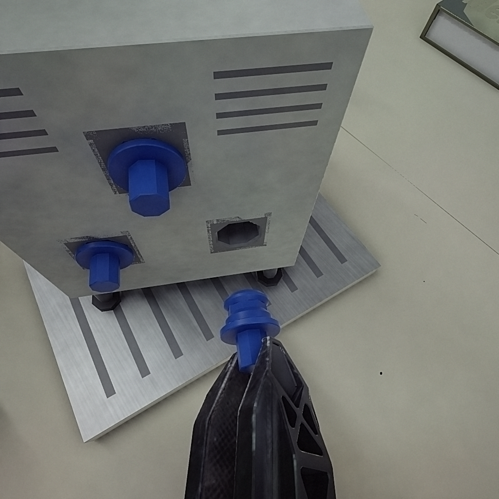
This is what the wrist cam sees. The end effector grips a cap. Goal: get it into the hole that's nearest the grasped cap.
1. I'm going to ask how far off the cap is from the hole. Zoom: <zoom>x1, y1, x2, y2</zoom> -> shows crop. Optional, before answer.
<zoom>150, 200, 350, 400</zoom>
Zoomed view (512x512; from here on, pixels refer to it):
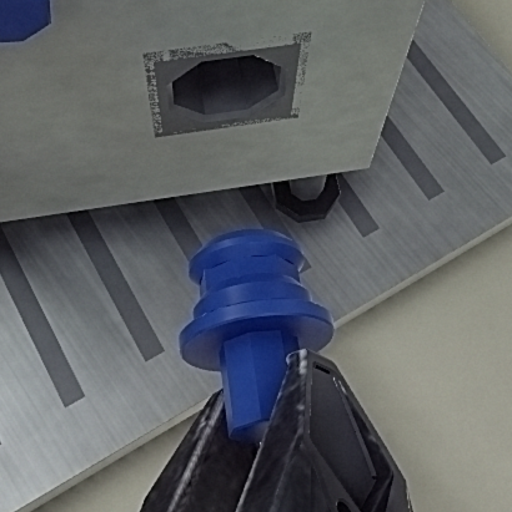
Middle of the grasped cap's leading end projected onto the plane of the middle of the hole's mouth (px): (215, 90)
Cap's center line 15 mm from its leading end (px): (257, 342)
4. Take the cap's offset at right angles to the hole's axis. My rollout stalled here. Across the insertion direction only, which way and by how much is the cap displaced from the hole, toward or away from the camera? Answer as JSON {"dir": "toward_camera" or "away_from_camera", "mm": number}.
{"dir": "toward_camera", "mm": 0.7}
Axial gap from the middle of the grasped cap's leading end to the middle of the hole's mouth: 29.6 mm
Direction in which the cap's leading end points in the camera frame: [-0.14, -0.82, 0.55]
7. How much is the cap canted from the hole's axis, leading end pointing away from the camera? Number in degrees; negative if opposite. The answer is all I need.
6
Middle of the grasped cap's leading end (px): (244, 250)
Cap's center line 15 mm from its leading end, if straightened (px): (261, 344)
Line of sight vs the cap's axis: 64°
